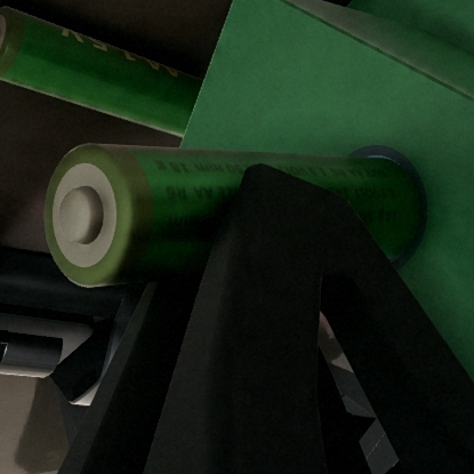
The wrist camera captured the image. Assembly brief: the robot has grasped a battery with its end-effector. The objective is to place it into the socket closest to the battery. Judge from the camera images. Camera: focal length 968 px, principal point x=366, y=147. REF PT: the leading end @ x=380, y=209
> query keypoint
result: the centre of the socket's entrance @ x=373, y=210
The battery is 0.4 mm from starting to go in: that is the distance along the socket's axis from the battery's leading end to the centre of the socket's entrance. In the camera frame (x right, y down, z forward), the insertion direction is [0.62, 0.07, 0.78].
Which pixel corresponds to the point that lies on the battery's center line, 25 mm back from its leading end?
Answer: x=253, y=211
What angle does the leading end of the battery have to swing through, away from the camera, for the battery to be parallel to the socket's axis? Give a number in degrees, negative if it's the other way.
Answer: -1.2
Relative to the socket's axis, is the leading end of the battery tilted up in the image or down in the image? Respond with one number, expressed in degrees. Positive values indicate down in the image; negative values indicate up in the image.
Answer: -1.9
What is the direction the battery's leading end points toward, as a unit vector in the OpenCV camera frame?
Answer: [0.61, 0.04, 0.79]
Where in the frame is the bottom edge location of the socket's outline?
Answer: x=371, y=266
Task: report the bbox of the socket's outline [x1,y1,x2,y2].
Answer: [331, 155, 418, 266]
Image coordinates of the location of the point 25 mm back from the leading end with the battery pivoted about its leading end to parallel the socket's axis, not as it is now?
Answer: x=250, y=204
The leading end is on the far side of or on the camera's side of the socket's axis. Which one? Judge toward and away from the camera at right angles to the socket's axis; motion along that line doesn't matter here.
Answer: camera's side
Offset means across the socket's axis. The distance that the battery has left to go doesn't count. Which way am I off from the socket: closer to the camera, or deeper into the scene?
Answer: Closer to the camera.
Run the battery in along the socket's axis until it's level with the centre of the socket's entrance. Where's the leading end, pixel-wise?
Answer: x=382, y=209
